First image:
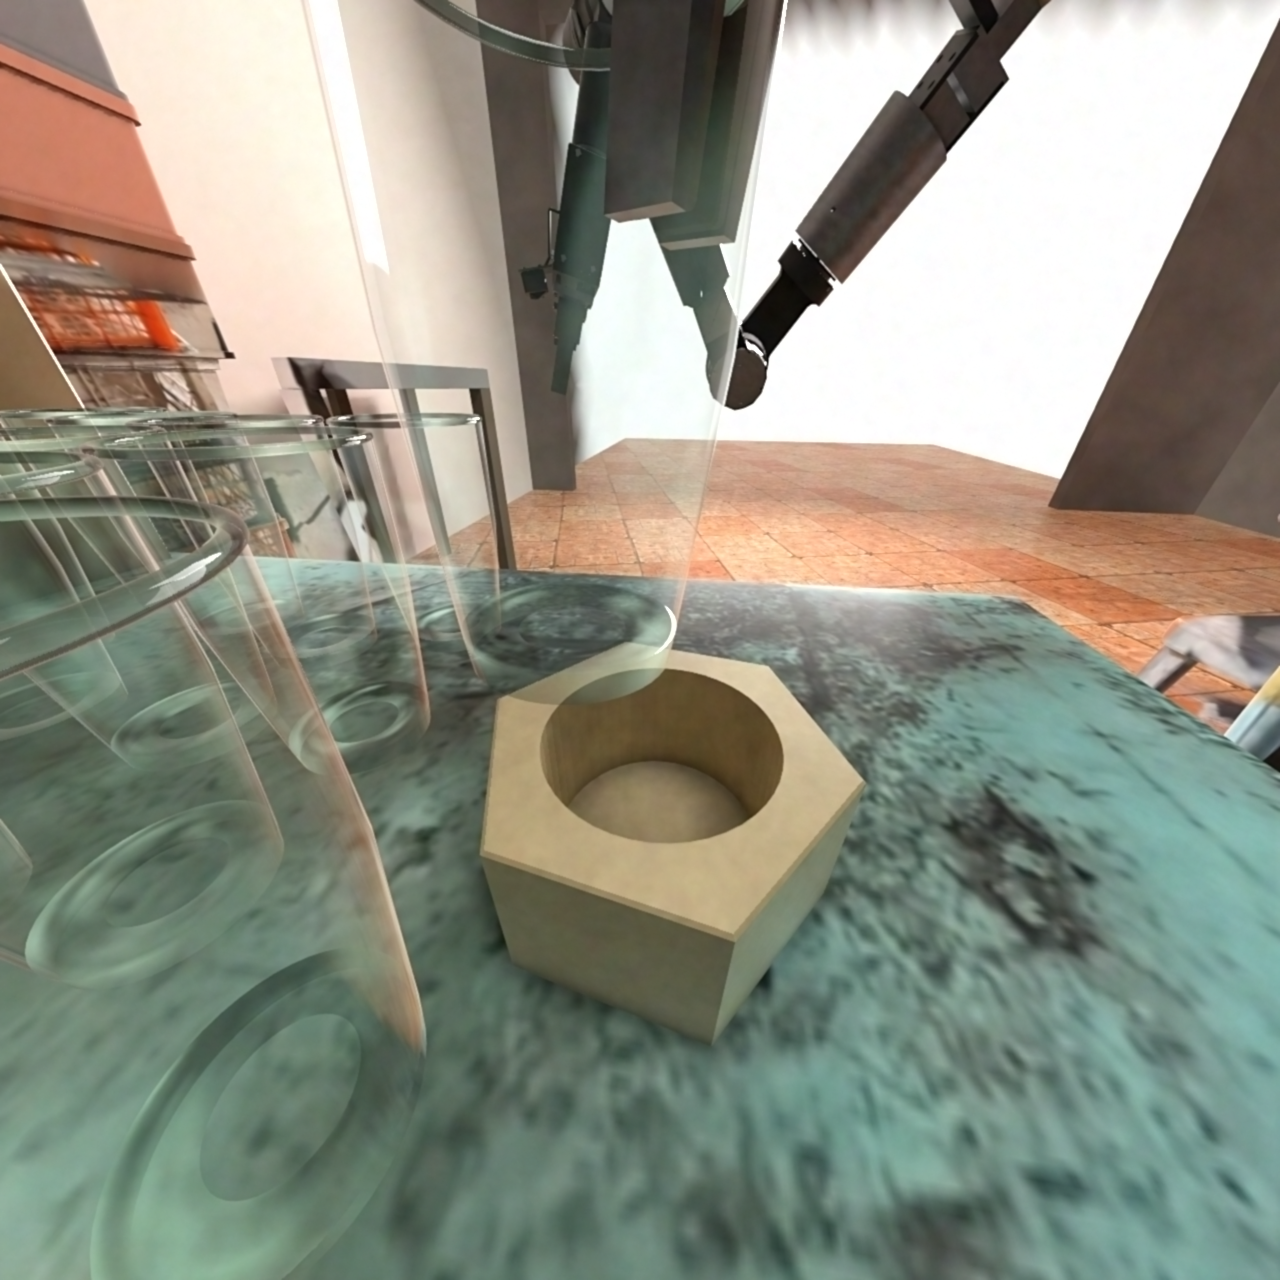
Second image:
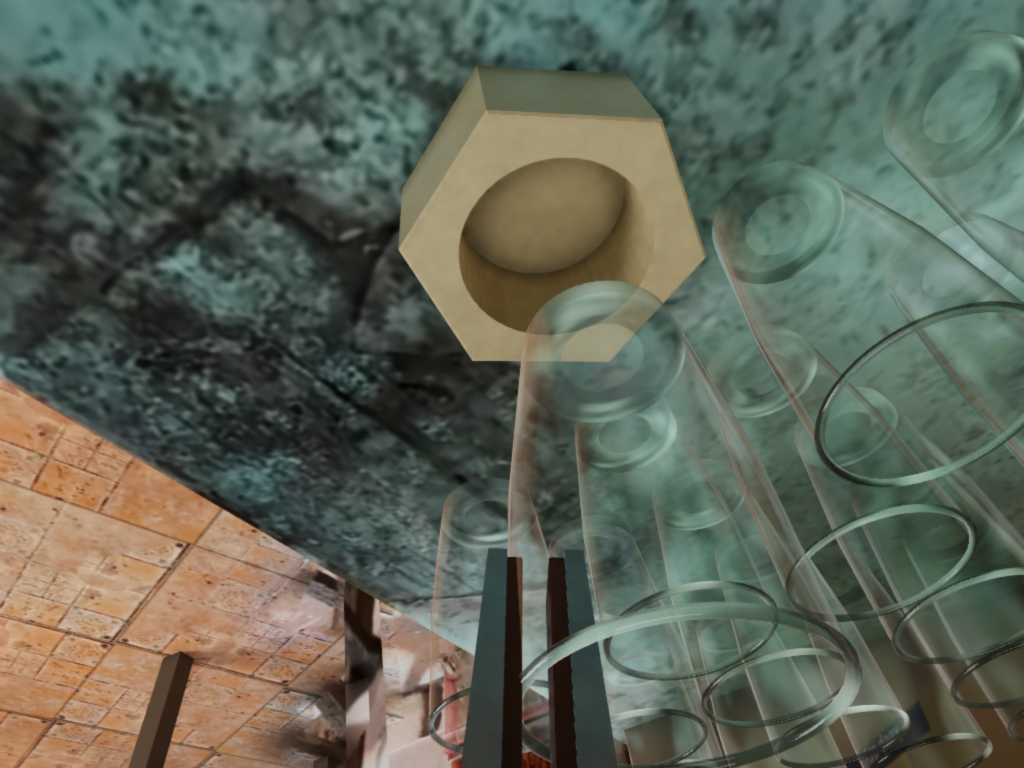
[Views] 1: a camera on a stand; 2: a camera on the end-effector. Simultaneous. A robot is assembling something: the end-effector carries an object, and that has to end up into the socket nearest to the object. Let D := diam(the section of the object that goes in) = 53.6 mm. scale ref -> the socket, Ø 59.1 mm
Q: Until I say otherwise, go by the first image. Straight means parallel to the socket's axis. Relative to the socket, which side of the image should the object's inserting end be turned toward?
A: Right

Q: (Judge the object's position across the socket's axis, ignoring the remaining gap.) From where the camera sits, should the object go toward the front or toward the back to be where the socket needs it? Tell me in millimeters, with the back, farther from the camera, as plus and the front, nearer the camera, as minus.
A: -7.0 mm

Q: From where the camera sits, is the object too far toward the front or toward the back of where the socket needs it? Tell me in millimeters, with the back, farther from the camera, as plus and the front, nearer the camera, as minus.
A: +7.0 mm

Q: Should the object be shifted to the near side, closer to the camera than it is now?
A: Yes

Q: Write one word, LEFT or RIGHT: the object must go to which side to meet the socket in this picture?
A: RIGHT

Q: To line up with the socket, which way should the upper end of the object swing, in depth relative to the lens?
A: Toward the lens
